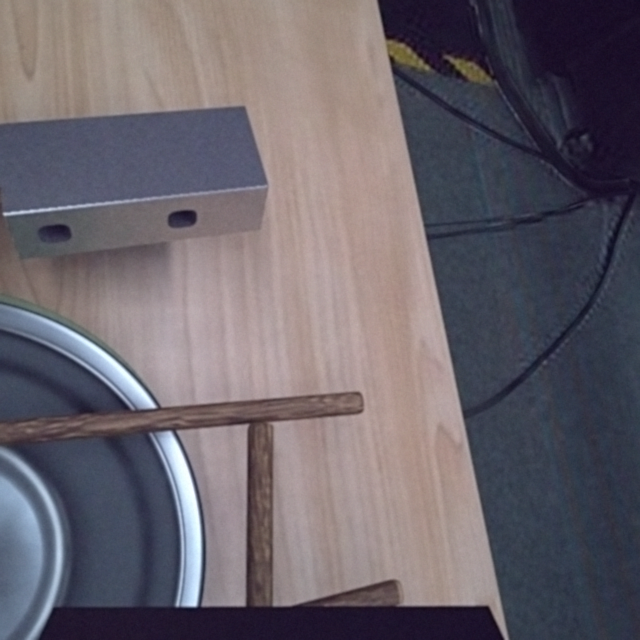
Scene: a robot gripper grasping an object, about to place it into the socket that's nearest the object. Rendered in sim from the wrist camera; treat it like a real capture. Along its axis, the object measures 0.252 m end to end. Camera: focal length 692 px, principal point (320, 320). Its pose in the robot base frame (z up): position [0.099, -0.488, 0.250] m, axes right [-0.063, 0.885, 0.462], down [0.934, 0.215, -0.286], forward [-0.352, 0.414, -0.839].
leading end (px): (260, 425)
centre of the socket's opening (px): (182, 219)
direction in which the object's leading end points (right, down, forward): [-0.03, -0.89, 0.45]
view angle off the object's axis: 72°

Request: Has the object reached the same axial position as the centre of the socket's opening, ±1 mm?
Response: no
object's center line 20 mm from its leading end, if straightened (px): (276, 493)
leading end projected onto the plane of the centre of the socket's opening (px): (212, 231)

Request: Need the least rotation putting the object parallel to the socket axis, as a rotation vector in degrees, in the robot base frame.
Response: [-2, -5, 12]

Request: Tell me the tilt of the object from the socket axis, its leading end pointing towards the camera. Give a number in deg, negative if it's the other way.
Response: -1

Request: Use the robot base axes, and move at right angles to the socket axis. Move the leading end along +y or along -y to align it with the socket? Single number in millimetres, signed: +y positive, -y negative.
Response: -12

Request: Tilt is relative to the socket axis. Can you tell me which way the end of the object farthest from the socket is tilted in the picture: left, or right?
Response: Left

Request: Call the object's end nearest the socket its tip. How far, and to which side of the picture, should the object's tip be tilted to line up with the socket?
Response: 14° to the left

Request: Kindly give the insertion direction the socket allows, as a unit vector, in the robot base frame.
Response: [-0.94, -0.25, -0.23]

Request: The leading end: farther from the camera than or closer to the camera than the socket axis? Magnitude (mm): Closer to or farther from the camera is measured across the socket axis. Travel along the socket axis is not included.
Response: 10 mm farther

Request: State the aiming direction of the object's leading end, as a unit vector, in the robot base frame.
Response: [-0.99, -0.03, -0.14]
